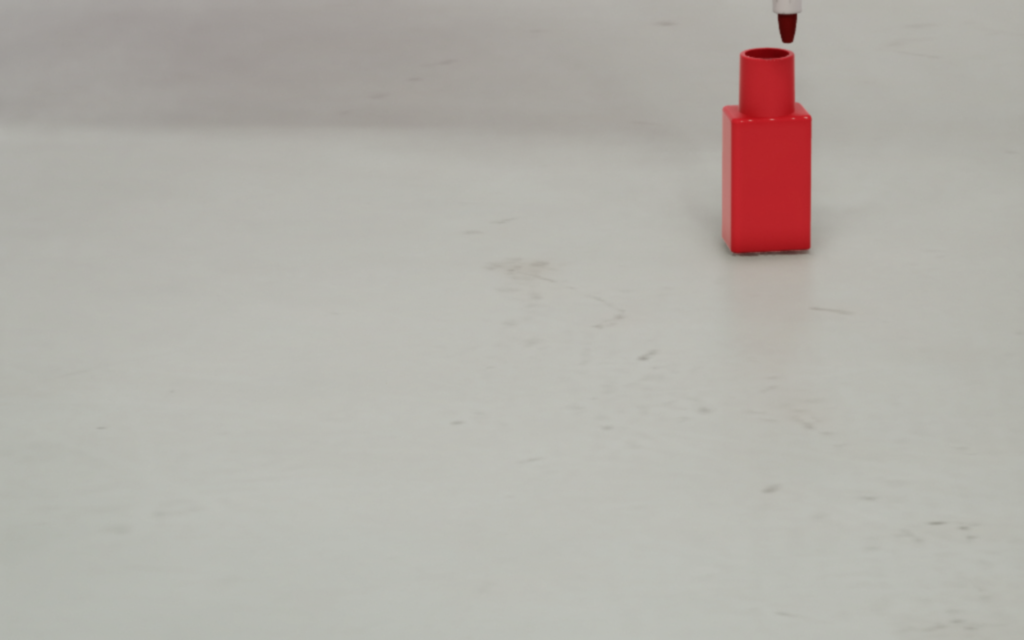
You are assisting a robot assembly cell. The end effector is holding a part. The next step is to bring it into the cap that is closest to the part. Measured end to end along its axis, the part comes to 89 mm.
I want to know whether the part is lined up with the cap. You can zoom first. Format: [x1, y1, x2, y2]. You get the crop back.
[690, 0, 860, 170]
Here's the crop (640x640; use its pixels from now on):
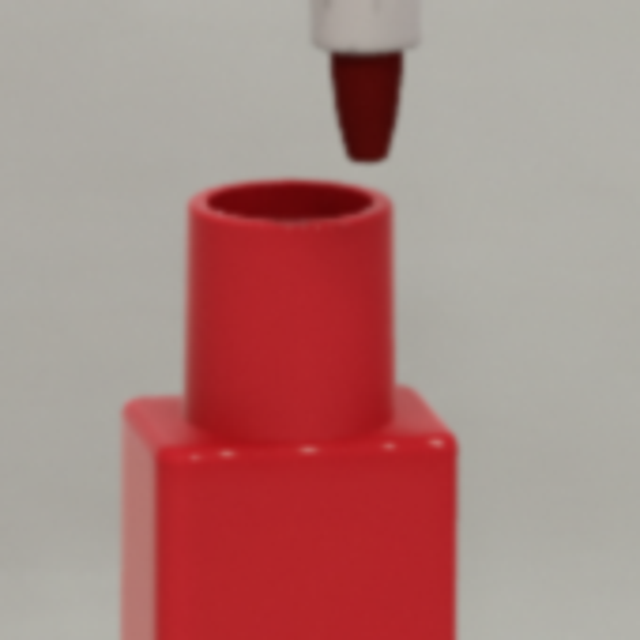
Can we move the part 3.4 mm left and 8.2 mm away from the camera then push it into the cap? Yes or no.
Yes. It's already straight, so go ahead.
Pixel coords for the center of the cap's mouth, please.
(290, 201)
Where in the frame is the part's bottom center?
(367, 161)
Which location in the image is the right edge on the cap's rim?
(374, 201)
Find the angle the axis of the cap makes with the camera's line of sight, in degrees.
77
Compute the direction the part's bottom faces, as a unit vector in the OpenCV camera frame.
[0.03, 0.96, 0.28]
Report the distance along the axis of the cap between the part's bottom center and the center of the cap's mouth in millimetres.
3.7 mm
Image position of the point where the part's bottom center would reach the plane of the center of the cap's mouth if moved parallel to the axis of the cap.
(366, 243)
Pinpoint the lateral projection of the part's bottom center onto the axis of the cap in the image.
(290, 120)
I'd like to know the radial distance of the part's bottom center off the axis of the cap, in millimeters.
8.8
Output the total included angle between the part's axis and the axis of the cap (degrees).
1
